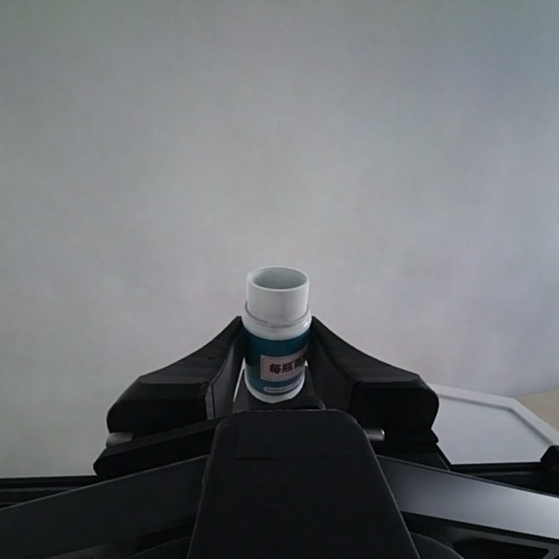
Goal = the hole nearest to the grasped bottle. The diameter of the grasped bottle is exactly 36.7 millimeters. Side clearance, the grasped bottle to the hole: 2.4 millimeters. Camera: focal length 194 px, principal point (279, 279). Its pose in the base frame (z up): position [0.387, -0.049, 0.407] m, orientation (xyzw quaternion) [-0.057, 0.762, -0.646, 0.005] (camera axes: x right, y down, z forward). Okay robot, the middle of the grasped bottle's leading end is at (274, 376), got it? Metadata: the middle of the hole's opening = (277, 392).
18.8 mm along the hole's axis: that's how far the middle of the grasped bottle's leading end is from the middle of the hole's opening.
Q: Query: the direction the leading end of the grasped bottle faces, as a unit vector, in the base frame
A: [0.00, -0.24, -0.97]
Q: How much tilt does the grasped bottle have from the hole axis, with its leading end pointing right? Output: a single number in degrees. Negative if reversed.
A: -7.8
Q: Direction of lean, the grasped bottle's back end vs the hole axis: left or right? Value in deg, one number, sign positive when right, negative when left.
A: 7.8
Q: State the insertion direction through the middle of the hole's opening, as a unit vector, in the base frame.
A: [-0.11, -0.37, -0.92]
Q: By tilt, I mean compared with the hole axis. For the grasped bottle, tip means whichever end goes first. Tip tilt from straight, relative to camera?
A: 5.9° toward the camera.
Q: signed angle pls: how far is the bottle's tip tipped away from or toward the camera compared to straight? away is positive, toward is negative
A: -5.9°
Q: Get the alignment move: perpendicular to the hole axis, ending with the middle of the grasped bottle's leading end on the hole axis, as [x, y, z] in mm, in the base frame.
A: [-0.4, -0.2, 0.1]
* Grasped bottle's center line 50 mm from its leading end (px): (276, 308)
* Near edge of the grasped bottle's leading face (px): (279, 404)
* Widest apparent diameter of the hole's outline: 64 px
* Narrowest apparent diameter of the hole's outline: 60 px
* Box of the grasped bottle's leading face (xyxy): [245, 354, 303, 404]
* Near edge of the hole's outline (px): (283, 427)
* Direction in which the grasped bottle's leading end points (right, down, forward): [-0.04, 0.92, 0.40]
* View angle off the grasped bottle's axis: 39.9 degrees
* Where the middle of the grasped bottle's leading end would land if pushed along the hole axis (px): (277, 392)
